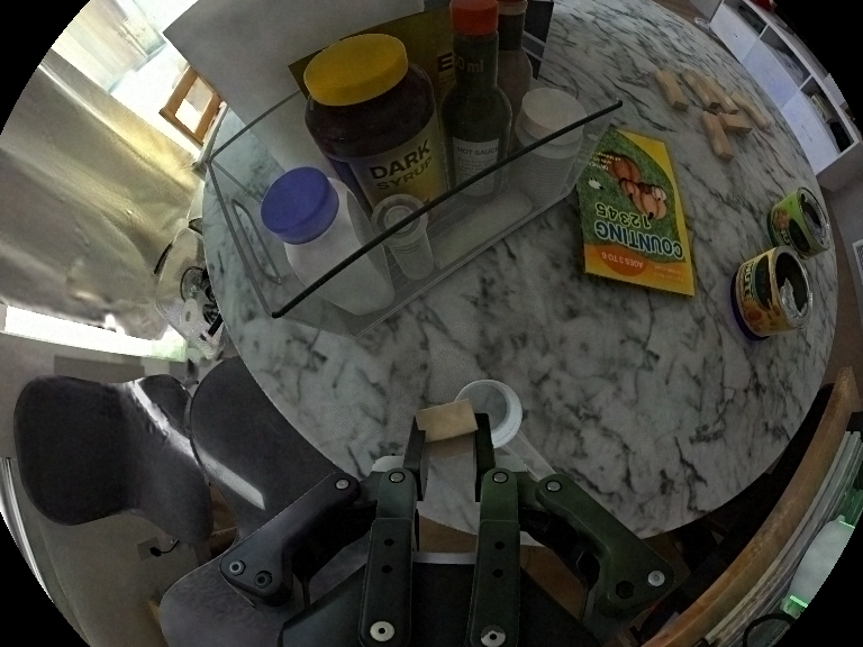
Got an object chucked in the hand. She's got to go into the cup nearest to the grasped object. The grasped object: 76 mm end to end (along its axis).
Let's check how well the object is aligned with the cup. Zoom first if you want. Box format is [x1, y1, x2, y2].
[350, 330, 580, 560]
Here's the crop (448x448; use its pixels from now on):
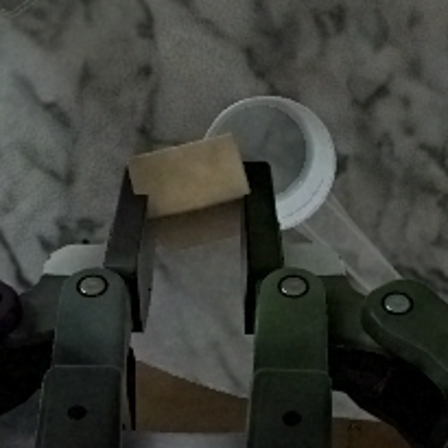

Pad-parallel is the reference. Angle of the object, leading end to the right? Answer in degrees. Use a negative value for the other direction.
0

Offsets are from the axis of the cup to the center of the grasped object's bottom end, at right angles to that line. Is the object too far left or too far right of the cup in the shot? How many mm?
Left, 23 mm

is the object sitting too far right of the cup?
no

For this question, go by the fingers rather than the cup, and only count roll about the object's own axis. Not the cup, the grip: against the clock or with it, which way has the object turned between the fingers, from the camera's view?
against

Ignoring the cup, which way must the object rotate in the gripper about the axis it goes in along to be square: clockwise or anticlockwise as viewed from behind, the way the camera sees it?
clockwise

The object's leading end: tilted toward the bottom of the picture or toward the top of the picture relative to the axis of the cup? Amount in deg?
20° down

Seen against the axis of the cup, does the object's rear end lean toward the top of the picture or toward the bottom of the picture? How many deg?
20° up

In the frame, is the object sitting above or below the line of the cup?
Below

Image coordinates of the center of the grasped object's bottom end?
(199, 222)

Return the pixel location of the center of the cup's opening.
(267, 165)

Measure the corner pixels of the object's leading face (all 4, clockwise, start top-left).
(157, 209), (229, 191), (241, 234), (167, 252)

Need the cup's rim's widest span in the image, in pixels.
132

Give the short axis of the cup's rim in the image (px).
128

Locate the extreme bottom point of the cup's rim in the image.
(267, 229)

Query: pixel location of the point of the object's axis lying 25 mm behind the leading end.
(196, 211)

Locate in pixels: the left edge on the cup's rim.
(201, 165)

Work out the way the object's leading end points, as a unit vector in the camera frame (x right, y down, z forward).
[0.09, 0.48, 0.87]

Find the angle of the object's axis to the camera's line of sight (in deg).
8

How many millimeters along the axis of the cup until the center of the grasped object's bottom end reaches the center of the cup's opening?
Can't tell exactly when looking along the axis: about 0 to 8 mm. A look from the side would settle it.

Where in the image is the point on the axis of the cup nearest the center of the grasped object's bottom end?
(268, 166)

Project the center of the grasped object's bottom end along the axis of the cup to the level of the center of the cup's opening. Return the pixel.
(199, 219)
